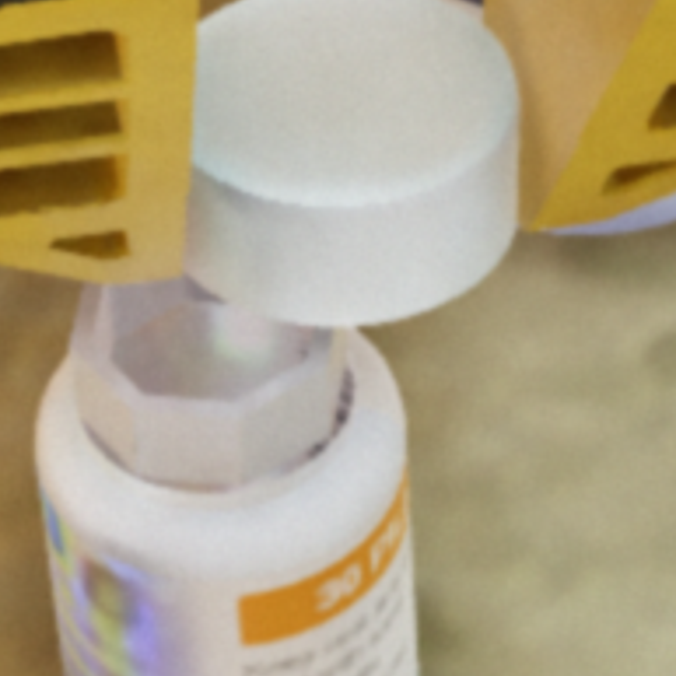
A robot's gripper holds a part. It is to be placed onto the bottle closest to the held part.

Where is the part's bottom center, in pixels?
[338, 213]
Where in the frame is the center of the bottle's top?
[208, 316]
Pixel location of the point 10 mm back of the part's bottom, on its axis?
[337, 97]
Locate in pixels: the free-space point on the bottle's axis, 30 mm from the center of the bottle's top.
[180, 1]
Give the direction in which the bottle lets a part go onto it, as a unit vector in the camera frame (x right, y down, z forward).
[0.09, 0.64, 0.76]
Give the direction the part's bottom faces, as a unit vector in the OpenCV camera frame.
[0.05, 0.73, 0.68]
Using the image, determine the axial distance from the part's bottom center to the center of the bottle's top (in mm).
5.1
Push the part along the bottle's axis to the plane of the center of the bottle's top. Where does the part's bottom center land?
[342, 264]
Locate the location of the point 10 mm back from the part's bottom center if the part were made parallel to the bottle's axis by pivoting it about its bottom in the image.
[332, 110]
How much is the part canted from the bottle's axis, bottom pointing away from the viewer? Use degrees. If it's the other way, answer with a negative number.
-7
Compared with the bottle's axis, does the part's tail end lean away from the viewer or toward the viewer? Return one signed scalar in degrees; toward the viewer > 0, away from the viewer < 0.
-7
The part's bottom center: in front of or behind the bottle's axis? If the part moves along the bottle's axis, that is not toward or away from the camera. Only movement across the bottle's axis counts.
Behind
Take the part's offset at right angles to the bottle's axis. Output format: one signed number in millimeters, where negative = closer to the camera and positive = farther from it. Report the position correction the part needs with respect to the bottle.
-3.8
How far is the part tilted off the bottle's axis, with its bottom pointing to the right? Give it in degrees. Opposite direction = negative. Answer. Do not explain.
-2
